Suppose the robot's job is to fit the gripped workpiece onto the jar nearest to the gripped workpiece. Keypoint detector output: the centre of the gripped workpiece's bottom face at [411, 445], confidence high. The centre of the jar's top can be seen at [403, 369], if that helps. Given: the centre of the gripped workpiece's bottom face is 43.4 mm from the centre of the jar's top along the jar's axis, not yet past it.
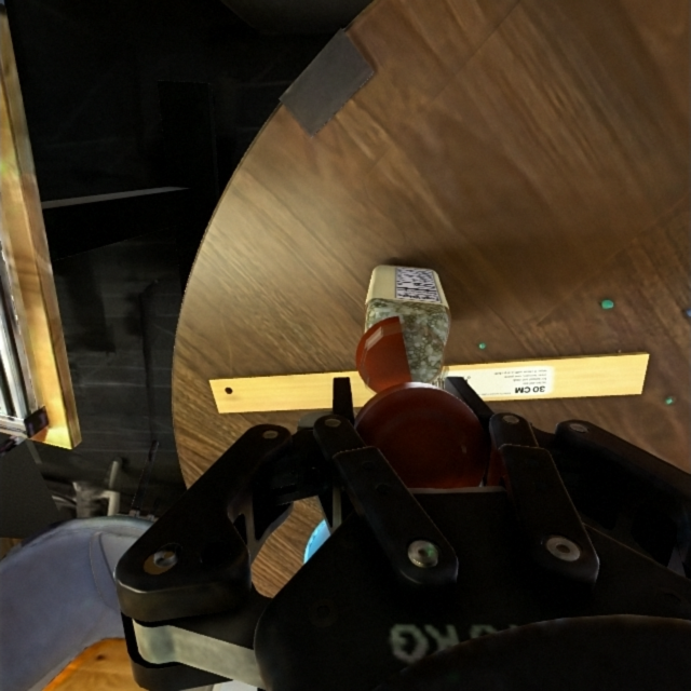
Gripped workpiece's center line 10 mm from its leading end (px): [418, 455]
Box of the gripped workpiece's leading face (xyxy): [347, 382, 475, 508]
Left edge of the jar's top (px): [359, 371]
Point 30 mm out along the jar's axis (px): [405, 408]
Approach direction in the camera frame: [0.11, -0.42, 0.90]
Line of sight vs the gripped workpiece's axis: 20.5°
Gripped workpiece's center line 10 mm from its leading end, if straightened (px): [413, 465]
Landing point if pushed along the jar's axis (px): [408, 382]
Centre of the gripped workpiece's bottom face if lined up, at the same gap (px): [406, 430]

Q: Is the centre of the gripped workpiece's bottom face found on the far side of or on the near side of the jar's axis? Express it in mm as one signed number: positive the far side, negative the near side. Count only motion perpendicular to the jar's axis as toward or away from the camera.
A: 6.7

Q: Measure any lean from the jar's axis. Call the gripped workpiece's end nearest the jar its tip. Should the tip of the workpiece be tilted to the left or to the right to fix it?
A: The tip should be tilted to the right.

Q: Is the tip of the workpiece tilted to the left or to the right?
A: The tip is tilted to the left.

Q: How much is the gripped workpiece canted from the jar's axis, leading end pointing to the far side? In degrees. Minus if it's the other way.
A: 21.2

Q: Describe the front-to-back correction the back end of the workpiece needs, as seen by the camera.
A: Leaning away from the camera
